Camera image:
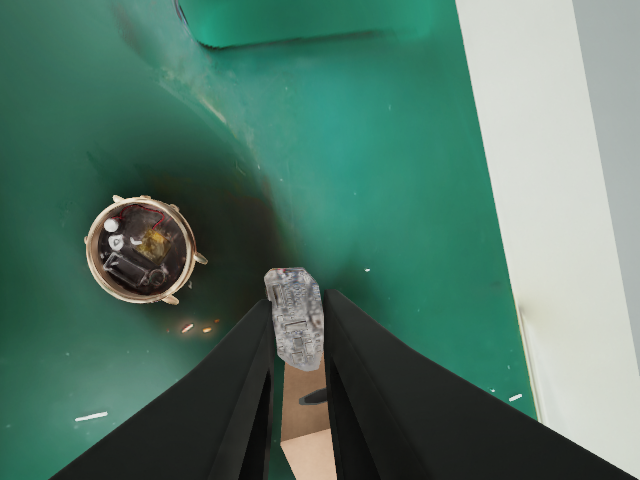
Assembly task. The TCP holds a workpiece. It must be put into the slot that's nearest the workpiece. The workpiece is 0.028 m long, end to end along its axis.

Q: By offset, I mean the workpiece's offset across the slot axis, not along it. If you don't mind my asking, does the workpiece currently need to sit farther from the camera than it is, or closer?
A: farther

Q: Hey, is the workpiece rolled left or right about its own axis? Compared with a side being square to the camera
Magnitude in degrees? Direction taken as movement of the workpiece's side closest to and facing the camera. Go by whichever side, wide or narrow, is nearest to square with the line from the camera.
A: left, 7 degrees

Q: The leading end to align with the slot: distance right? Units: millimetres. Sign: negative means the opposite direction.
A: 2.8

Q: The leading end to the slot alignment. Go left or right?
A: right

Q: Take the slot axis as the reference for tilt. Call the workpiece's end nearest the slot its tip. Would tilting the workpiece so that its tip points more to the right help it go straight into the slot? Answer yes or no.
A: yes

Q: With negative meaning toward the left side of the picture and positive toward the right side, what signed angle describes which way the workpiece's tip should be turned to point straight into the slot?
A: +6°
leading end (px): [309, 370]
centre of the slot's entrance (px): [330, 393]
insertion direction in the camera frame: [0.27, 0.90, 0.33]
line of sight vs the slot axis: 45 degrees
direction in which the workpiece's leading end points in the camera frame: [0.17, 0.93, 0.33]

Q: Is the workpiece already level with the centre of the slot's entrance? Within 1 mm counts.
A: no
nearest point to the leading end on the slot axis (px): [317, 357]
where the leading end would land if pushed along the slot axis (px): [323, 407]
